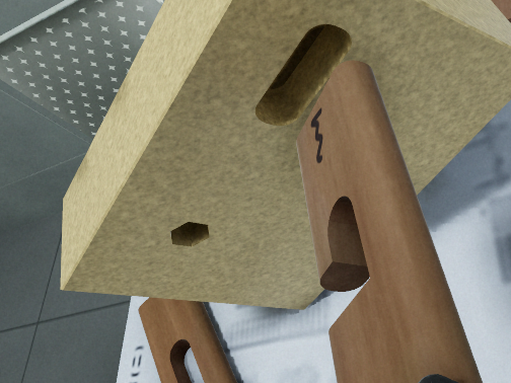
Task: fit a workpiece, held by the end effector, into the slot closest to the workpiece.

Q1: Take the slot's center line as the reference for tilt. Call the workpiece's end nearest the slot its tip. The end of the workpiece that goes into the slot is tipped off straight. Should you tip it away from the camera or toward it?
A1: toward

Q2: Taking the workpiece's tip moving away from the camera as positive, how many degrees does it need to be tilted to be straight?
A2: -5°

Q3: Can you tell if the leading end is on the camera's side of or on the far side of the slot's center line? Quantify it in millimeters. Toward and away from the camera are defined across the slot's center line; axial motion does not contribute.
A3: far side, 2.5 mm

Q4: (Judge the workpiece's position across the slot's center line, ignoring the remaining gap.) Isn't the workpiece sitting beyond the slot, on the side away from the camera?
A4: Yes

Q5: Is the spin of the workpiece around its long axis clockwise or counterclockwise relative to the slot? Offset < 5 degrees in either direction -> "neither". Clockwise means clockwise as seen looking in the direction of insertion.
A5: counterclockwise

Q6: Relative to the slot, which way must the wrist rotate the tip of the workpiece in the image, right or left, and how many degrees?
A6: Left, 6 degrees

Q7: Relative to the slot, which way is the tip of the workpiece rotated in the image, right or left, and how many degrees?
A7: Right, 6 degrees

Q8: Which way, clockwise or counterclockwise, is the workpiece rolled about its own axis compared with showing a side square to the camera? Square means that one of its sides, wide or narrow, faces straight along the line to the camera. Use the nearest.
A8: clockwise
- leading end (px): (333, 110)
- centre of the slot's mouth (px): (302, 78)
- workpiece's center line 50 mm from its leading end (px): (380, 299)
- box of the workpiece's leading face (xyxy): [296, 60, 373, 153]
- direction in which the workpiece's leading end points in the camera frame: [-0.14, -0.68, 0.72]
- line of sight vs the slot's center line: 42 degrees
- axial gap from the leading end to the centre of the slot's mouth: 11.4 mm
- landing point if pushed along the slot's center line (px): (320, 79)
